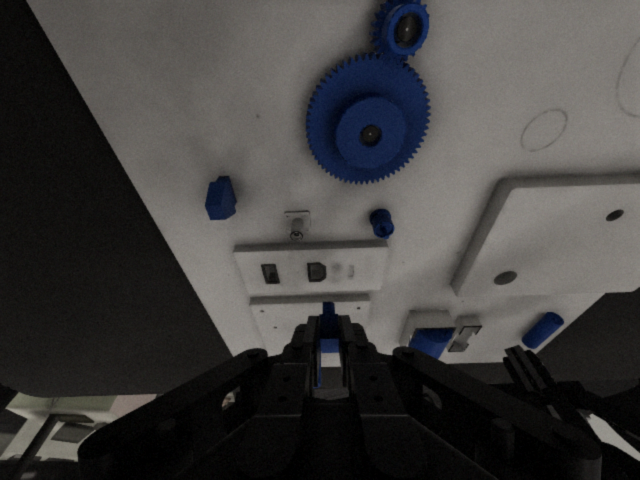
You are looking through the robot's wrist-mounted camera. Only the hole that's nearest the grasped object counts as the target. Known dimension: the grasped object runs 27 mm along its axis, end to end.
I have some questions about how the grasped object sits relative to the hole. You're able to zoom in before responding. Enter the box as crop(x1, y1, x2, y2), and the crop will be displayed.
crop(240, 220, 380, 360)
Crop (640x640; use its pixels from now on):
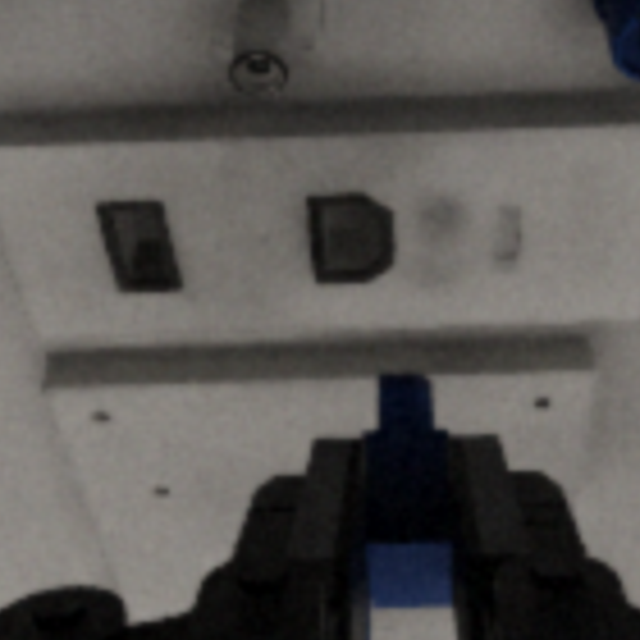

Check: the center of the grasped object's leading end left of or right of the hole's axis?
Right

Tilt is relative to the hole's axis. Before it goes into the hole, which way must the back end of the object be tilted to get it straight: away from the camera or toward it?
The back end must be tilted 4° toward the camera.

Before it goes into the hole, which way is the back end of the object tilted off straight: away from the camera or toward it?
The back end is tilted 4° away from the camera.

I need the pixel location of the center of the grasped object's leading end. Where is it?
(406, 402)

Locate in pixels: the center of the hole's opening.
(351, 240)

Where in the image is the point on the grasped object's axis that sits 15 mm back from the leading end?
(409, 495)

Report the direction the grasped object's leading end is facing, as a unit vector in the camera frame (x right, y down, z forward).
[0.00, -0.70, 0.71]

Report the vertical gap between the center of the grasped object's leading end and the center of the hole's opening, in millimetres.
33 mm

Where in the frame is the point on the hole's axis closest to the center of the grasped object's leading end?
(352, 404)

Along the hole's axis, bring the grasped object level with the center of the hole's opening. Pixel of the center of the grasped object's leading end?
(399, 238)
